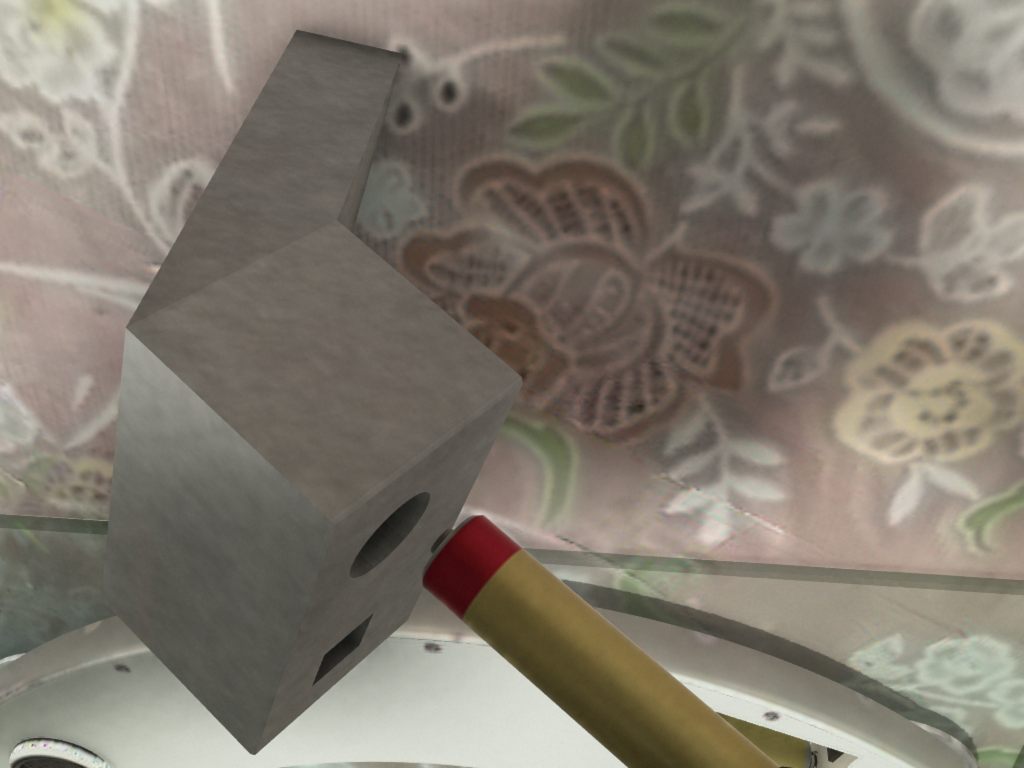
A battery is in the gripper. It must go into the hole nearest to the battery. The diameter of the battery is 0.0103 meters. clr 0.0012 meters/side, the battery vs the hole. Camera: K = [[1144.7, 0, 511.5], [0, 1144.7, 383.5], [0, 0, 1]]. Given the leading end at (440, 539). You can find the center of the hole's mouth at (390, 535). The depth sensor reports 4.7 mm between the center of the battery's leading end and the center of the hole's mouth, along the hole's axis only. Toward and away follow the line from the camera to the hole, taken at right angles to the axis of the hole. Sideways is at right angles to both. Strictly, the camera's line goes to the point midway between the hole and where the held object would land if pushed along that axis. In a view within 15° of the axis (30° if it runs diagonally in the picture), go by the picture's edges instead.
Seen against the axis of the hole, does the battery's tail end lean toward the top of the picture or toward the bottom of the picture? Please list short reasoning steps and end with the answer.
Leading end at (440, 539)
30 mm back along its center line: (653, 723)
If it were straight, that would be at (648, 729)
The difference has a component of 8.0 px toward the top of the picture
At about 9.65 px/mm, that's 8.0 / 9.65 = 0.8 mm
Its tail end leans asin(0.8 / 30) = 2° that way, so its leading end points toward the bottom of the picture
Final answer: up
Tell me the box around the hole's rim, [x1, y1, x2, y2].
[349, 491, 430, 577]
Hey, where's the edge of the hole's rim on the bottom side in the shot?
(351, 577)
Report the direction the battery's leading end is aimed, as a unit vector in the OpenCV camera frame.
[-0.76, -0.61, 0.24]
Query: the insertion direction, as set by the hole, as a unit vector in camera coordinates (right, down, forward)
[-0.74, -0.63, 0.25]
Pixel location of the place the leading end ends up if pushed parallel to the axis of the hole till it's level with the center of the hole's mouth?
(410, 512)
